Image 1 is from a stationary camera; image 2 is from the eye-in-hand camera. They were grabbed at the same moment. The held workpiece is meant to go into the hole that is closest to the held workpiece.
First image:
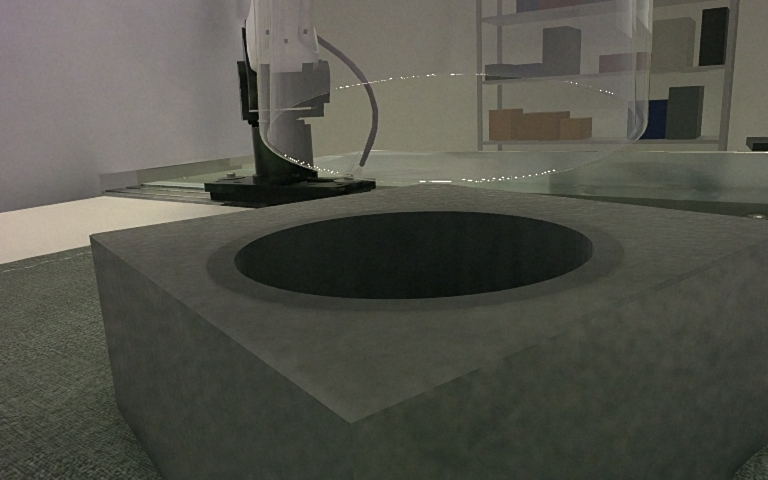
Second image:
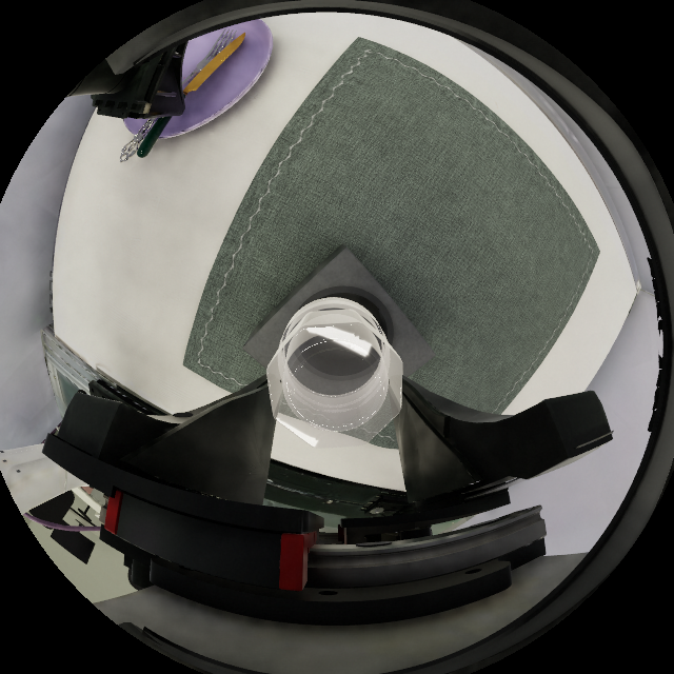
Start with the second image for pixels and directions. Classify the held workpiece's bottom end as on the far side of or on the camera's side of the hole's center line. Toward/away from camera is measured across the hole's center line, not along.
camera's side

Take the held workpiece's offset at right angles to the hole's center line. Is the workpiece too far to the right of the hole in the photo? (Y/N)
N

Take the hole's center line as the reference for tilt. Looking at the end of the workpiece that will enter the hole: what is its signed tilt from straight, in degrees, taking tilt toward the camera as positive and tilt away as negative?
-15°

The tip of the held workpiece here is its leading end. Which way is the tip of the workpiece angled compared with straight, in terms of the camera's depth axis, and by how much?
Away from the camera, 15°
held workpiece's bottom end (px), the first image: (446, 115)
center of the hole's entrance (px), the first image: (411, 242)
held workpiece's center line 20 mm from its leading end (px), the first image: (446, 20)
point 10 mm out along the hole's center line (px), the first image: (409, 202)
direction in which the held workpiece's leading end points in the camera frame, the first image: [0.05, 0.88, 0.46]
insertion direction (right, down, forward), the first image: [0.05, 0.97, 0.23]
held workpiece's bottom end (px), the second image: (333, 349)
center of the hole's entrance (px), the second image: (342, 337)
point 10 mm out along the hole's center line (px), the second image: (343, 342)
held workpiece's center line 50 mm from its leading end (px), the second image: (334, 367)
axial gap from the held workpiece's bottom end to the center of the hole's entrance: 30 mm
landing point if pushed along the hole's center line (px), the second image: (332, 334)
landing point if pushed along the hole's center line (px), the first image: (449, 244)
